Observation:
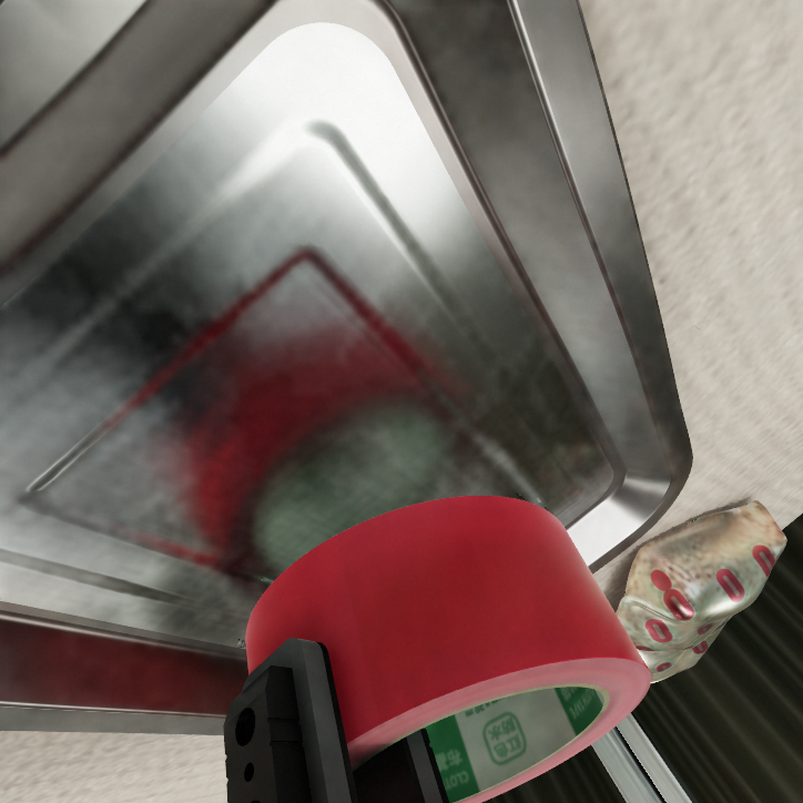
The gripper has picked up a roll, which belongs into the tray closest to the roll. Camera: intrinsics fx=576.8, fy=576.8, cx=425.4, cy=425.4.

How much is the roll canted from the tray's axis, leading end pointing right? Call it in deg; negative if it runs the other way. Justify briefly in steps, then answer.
Leading end at [419, 607]
30 mm back along its center line: [451, 706]
If it were straight, that would be at [467, 700]
The difference has a component of 16.6 px left
At about 3.78 px/mm, that's 16.6 / 3.78 = 4.4 mm
Its back end leans asin(4.4 / 30) = 8° that way, so its leading end points right
Answer: 8
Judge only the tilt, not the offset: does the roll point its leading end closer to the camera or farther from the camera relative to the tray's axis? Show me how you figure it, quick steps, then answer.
If it were straight, the roll would be seen about 66° from end-on
It's seen about 63° from end-on
Its back end leans 66 - 63 = 3° closer to the camera, so its leading end points farther from the camera
Answer: Farther
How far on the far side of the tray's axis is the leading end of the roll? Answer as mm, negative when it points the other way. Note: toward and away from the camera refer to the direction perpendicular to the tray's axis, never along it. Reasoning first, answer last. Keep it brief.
Leading end at [419, 607], tray at [383, 536]
Gap along the axis ≈ 10.7 mm
Pushed straight in, it lands at [404, 579]
Its miss has a component of 47.3 px farther from the camera
Scale that way ≈ 1.68 px/mm
Offset = 47.3 / 1.68 = 28.2 mm
Answer: 28.2
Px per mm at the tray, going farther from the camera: 1.9
